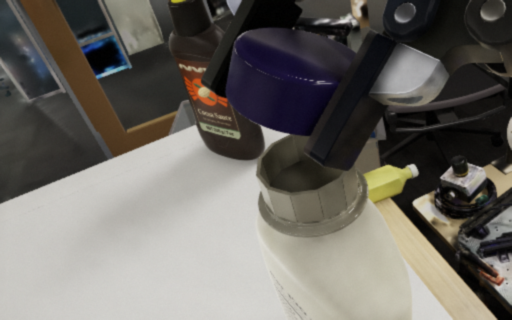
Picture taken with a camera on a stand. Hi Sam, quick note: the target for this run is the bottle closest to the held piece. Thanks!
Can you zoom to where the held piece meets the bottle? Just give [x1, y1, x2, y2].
[220, 0, 420, 200]
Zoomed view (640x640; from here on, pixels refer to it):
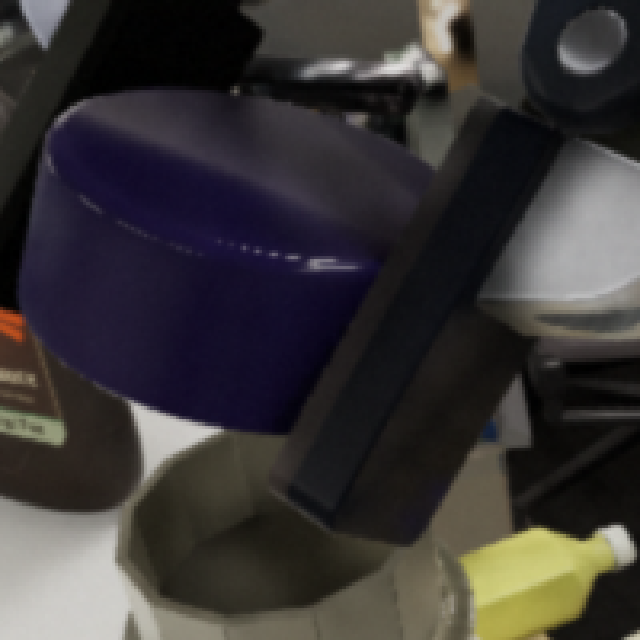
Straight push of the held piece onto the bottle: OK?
No. Swing the held piece's upper end 24° left, pivoting on its lower end. Then guide it straight on.
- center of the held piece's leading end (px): (221, 325)
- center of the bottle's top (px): (269, 512)
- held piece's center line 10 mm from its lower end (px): (242, 233)
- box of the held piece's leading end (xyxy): [16, 233, 422, 438]
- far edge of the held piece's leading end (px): (197, 234)
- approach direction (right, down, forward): [0.25, 0.75, 0.61]
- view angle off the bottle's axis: 51°
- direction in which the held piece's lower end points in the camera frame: [-0.16, 0.80, 0.58]
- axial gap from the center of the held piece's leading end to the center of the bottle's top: 2.44 cm
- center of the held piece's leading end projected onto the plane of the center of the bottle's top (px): (267, 510)
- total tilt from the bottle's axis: 24°
